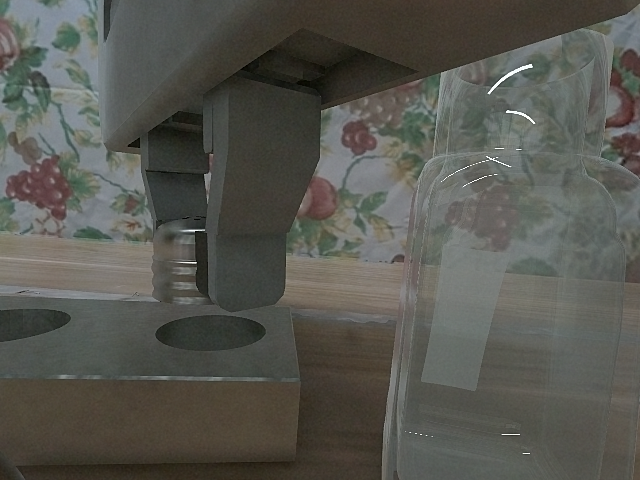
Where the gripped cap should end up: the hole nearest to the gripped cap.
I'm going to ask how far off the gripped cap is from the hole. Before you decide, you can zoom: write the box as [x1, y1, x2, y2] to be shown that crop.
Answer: [90, 180, 320, 410]
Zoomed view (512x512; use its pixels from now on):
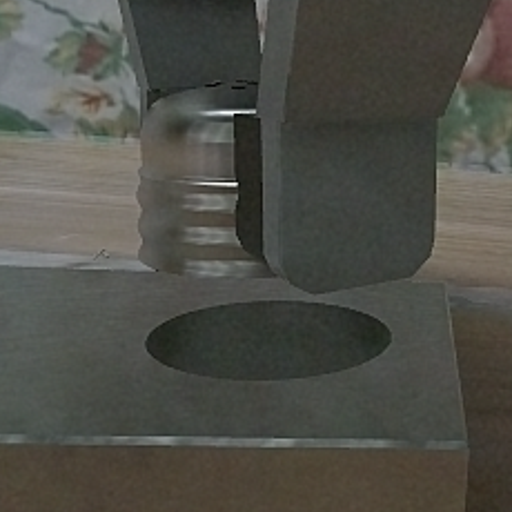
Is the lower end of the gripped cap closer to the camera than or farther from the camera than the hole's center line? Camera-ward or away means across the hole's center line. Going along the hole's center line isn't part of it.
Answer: closer
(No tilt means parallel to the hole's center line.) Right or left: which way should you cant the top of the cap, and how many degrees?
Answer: Right, 4 degrees
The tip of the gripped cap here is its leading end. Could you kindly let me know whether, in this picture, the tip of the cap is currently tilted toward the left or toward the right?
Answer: The tip is tilted toward the right.
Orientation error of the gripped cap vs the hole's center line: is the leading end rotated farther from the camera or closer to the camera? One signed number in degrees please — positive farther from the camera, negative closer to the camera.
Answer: +1
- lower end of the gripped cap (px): (269, 244)
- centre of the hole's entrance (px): (273, 334)
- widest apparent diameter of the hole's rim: 246 px
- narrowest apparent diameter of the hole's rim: 79 px
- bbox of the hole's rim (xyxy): [145, 300, 391, 380]
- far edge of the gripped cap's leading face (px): (271, 219)
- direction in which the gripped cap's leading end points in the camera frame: [-0.02, 0.99, 0.10]
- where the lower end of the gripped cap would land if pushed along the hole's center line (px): (264, 344)
